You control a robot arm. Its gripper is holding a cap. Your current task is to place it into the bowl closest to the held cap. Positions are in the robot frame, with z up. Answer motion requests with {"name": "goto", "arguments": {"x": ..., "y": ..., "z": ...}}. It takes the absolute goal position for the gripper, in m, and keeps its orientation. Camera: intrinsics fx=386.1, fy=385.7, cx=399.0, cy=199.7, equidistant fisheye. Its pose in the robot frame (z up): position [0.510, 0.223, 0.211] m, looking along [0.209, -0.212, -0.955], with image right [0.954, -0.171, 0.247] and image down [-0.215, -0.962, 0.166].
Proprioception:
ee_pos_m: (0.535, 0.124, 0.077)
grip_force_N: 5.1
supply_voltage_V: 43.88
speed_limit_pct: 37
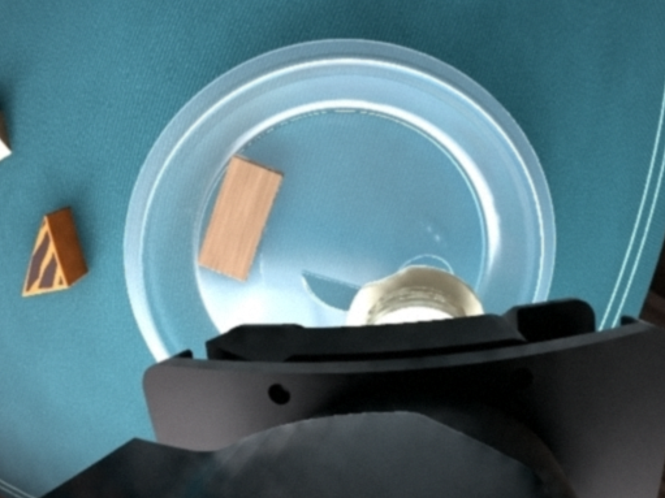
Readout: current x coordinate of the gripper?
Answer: 0.535 m
